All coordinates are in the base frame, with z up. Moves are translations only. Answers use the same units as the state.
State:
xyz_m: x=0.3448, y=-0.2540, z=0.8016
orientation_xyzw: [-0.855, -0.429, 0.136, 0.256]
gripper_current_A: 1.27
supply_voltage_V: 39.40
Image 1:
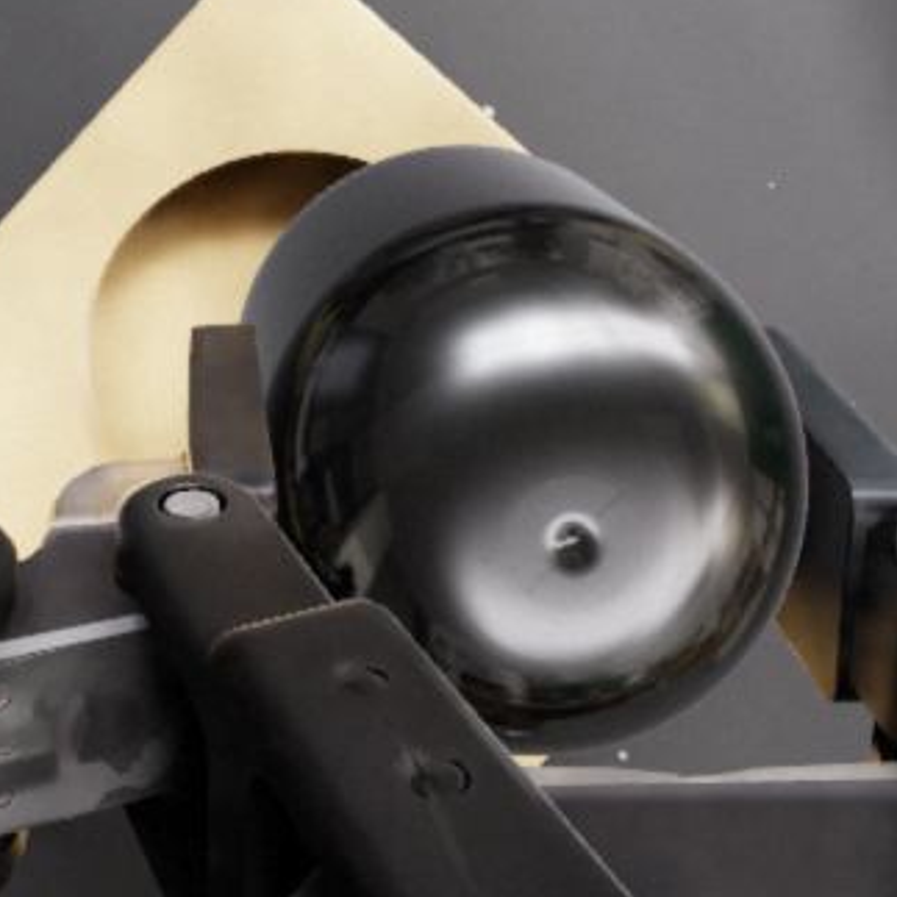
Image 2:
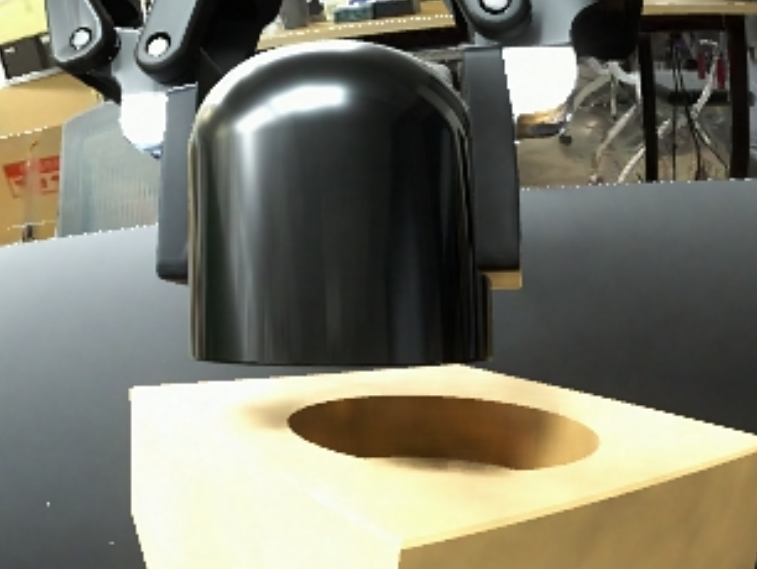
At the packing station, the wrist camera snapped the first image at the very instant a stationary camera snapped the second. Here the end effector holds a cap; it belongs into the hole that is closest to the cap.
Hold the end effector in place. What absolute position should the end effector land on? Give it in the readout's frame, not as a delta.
x=0.3448, y=-0.2540, z=0.8016

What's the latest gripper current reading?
1.27 A
